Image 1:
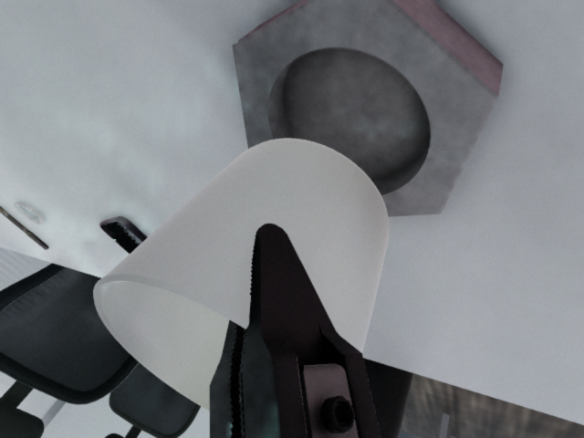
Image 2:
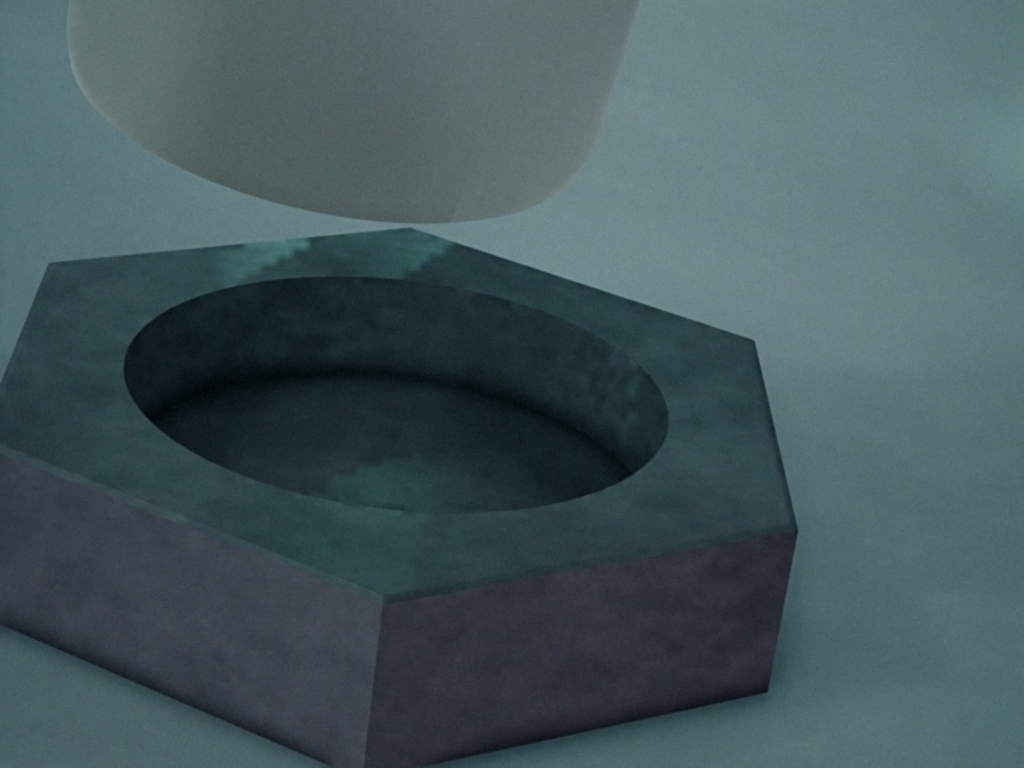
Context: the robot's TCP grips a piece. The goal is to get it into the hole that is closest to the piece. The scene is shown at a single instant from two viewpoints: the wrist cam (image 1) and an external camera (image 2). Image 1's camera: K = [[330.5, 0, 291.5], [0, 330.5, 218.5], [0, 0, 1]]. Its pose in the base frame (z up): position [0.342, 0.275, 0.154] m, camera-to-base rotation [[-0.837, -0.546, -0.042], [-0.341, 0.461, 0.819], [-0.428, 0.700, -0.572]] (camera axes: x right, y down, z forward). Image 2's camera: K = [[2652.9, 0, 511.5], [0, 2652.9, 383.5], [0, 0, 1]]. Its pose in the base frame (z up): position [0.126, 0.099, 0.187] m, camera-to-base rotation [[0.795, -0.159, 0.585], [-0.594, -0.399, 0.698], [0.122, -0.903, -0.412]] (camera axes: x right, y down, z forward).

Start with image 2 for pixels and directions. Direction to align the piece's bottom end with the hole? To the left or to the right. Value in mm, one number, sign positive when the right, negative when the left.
14.0
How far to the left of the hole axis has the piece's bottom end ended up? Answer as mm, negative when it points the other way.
14.0
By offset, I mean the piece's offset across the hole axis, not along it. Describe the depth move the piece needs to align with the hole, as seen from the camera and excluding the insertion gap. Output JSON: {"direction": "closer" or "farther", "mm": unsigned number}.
{"direction": "closer", "mm": 10.5}
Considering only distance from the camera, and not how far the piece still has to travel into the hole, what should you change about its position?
Move it closer to the camera
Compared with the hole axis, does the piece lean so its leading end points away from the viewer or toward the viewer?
Away
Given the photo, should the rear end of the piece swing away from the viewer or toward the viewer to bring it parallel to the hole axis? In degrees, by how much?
Away, 6°
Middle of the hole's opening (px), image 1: [341, 134]
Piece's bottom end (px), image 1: [304, 213]
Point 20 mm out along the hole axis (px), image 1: [326, 160]
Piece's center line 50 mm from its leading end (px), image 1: [252, 300]
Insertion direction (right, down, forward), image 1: [0.43, -0.70, 0.57]
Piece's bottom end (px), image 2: [331, 98]
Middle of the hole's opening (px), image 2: [398, 384]
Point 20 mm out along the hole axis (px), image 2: [413, 256]
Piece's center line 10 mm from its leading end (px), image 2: [344, 35]
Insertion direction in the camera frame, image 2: [-0.12, 0.90, 0.41]
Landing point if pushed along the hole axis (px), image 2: [306, 344]
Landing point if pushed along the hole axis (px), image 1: [334, 162]
